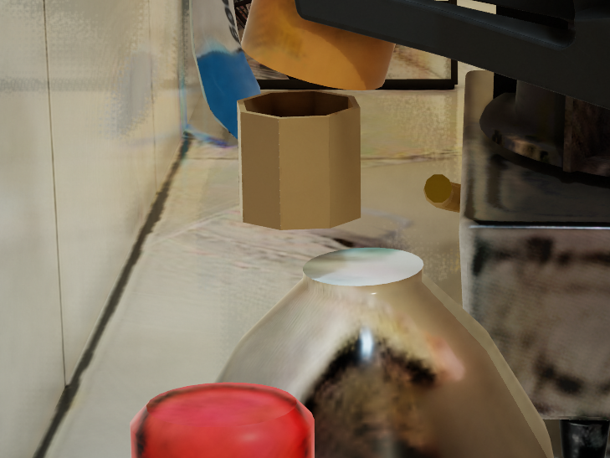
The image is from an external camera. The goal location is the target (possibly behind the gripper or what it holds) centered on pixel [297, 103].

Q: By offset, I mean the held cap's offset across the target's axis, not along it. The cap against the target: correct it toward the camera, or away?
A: toward the camera
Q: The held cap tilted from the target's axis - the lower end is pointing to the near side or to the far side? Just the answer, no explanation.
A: far side
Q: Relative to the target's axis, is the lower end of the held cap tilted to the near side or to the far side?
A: far side
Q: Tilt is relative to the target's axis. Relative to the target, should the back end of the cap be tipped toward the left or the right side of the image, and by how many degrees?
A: Toward the left side, 16 degrees
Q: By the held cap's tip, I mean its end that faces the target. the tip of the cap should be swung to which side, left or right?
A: right
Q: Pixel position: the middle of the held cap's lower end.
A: [312, 62]
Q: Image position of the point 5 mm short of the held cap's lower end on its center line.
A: [318, 41]
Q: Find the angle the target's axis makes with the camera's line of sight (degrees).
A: 77
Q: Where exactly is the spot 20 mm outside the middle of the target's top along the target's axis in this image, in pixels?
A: [296, 15]
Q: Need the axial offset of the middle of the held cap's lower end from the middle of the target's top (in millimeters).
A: 7.6
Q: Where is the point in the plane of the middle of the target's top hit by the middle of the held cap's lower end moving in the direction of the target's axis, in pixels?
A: [313, 95]
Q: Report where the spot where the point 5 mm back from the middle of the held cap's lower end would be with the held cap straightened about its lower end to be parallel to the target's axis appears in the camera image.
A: [312, 40]
